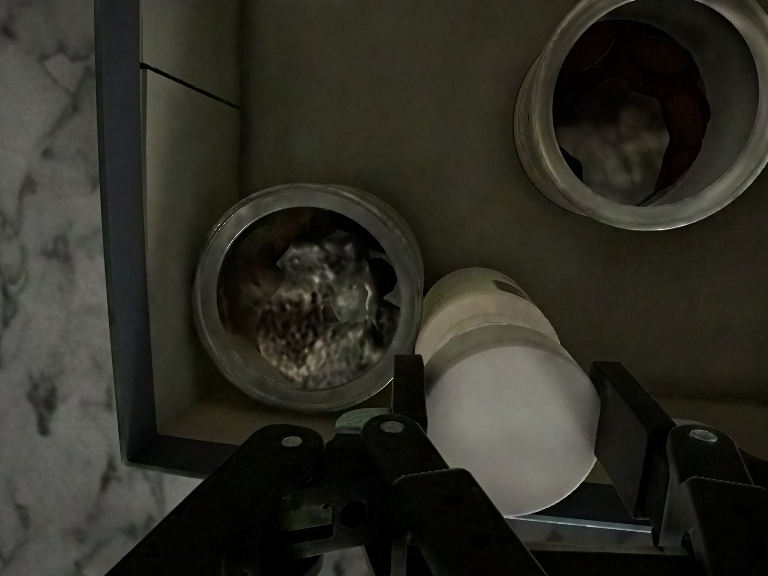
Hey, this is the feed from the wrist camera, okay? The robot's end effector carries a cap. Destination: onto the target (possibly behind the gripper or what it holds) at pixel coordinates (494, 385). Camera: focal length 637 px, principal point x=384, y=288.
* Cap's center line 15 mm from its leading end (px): x=508, y=432
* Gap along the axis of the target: 29 mm
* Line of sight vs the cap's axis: 25°
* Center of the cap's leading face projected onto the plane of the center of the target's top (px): x=488, y=375
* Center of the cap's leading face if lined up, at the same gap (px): x=505, y=419

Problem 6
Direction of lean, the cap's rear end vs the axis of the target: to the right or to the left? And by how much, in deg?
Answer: Right, 2°

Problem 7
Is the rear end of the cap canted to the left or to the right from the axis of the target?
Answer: Right

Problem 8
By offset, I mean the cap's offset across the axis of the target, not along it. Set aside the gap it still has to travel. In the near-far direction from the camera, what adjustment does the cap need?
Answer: Move it farther from the camera.

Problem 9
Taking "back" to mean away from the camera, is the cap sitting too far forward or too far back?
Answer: too far forward
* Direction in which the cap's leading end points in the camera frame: [0.01, -0.22, 0.97]

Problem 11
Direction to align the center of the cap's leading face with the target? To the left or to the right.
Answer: Right

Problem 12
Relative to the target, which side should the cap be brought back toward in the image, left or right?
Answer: Right
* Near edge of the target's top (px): x=475, y=324

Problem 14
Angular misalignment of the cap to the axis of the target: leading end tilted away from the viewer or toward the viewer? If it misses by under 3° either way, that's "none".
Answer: Toward

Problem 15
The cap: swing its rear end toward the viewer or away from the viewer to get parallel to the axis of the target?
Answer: Toward
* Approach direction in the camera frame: [0.07, -0.16, 0.98]
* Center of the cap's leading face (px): x=498, y=407
